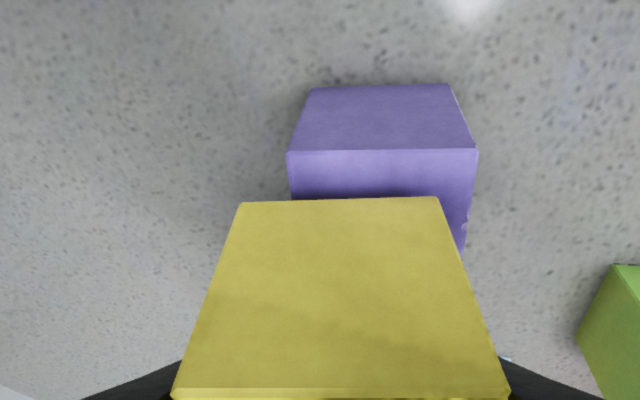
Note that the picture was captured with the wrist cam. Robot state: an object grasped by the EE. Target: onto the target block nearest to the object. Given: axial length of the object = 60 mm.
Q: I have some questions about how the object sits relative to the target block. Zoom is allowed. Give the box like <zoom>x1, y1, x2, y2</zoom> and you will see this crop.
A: <zoom>130, 10, 520, 400</zoom>
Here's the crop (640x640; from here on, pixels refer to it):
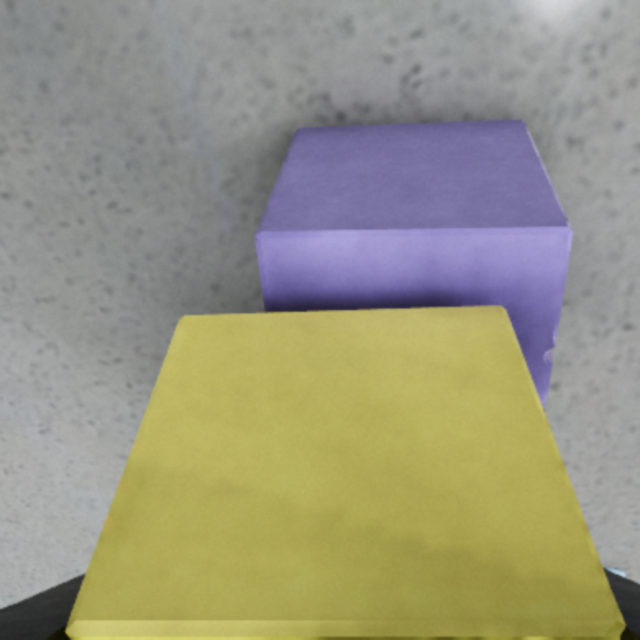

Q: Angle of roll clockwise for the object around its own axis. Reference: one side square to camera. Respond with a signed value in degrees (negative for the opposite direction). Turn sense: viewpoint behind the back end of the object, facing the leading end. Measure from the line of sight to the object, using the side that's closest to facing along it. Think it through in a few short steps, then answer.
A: Across its leading end, its midline runs from [202, 428] to [492, 422]
Square to the camera, that would run from [202, 424] to [491, 425]
So it's rolled about 2° counterclockwise
Final answer: -2

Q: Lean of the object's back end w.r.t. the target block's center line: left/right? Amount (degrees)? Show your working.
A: Leading end at [345, 425]
30 mm back along its center line: [346, 555]
If it were straight, that would be at [331, 557]
The difference has a component of 14.2 px right
At about 6.33 px/mm, that's 14.2 / 6.33 = 2.2 mm
Its back end leans asin(2.2 / 30) = 4° that way, so its leading end points left
Final answer: 4° right

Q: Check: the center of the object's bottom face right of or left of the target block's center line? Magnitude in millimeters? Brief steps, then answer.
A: Leading end at [345, 425], target block at [408, 345]
Gap along the axis ≈ 8.8 mm
Pushed straight on, it lands at [348, 395]
Its miss has a component of 57.1 px left
Scale that way ≈ 5.04 px/mm
Offset = 57.1 / 5.04 = 11.3 mm
Final answer: 11.3 mm left

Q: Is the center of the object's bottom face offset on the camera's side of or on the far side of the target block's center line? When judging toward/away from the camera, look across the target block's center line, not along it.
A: far side

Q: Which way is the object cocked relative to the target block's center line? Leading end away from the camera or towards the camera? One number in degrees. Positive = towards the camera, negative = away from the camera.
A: -1

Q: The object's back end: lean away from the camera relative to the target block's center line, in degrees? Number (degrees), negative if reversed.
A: -1

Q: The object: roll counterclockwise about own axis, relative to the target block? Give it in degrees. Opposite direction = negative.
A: -1
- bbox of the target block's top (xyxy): [252, 227, 576, 441]
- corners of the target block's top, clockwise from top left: [252, 232], [576, 227], [542, 441], [280, 434]
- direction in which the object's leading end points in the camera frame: [0.04, -0.54, 0.84]
